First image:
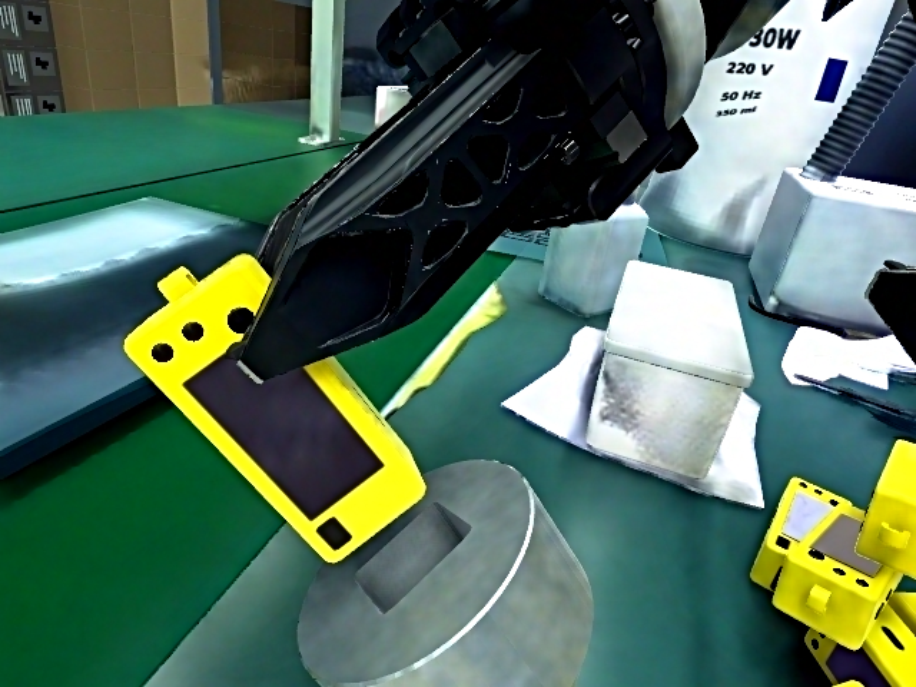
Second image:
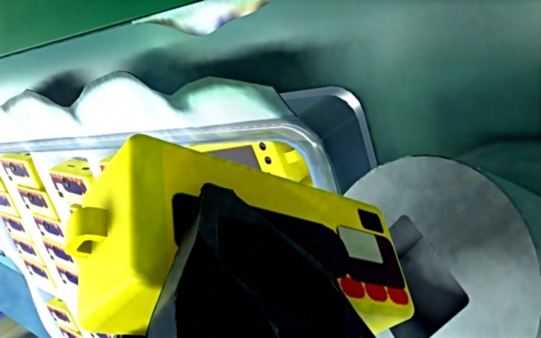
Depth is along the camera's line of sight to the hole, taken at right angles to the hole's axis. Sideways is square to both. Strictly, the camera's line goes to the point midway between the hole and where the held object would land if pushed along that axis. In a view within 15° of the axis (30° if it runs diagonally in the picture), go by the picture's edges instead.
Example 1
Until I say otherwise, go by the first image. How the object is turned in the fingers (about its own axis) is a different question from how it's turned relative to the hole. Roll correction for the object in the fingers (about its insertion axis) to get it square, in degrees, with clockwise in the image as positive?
-13.6°
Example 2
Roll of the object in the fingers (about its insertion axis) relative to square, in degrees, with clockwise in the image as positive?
13.6°
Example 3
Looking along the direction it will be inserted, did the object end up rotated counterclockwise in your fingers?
No
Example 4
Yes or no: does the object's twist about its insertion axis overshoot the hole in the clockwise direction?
Yes
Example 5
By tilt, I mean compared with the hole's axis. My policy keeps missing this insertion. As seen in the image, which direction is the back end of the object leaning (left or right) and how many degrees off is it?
Left, 3.1 degrees
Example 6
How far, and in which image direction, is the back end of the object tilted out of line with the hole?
3.1° to the left
